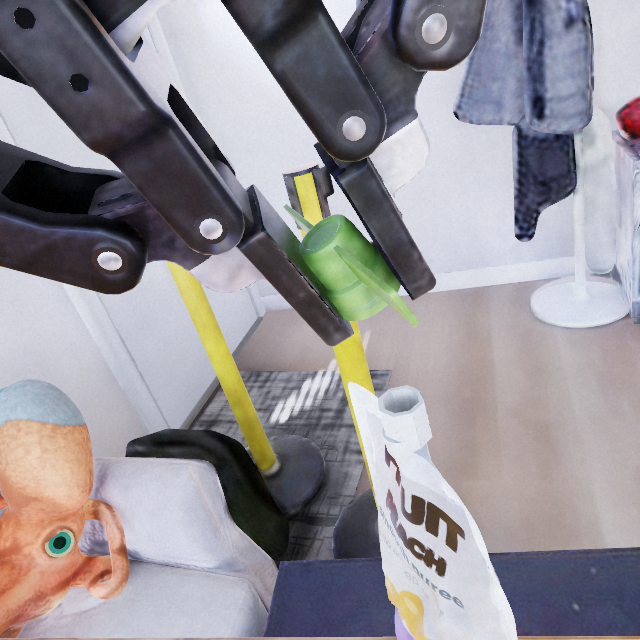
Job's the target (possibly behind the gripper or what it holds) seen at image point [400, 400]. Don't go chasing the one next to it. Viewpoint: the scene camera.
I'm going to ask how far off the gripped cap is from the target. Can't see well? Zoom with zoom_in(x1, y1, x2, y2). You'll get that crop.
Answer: zoom_in(230, 150, 580, 500)
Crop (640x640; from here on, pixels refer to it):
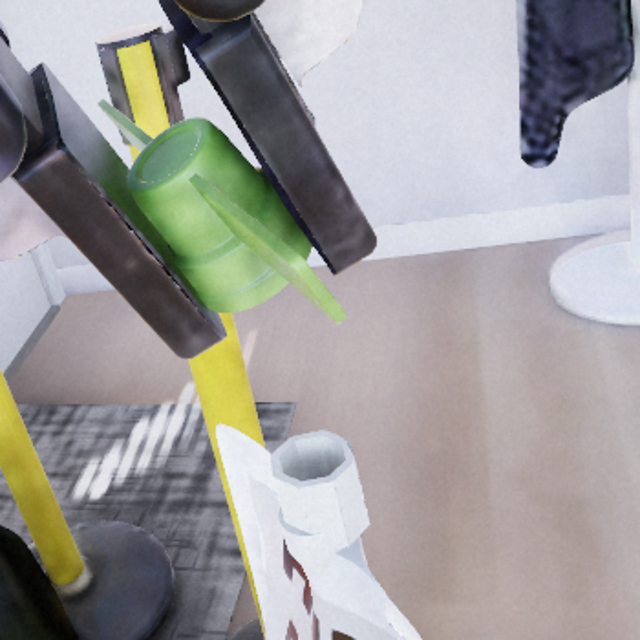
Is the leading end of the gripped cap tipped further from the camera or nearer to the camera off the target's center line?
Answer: Further
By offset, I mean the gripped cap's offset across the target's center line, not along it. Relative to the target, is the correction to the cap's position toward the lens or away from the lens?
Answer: Toward the lens
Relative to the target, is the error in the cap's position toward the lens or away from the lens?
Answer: Away from the lens
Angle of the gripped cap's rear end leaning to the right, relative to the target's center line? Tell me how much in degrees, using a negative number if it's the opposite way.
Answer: -22
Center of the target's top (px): [311, 457]
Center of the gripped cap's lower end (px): [256, 260]
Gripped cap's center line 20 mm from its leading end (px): [165, 154]
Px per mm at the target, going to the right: 7.1
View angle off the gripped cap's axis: 57°
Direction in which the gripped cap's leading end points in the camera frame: [0.60, 0.61, 0.52]
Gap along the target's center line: 30.3 mm
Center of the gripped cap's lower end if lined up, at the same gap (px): [265, 272]
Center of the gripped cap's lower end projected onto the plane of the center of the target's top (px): [302, 441]
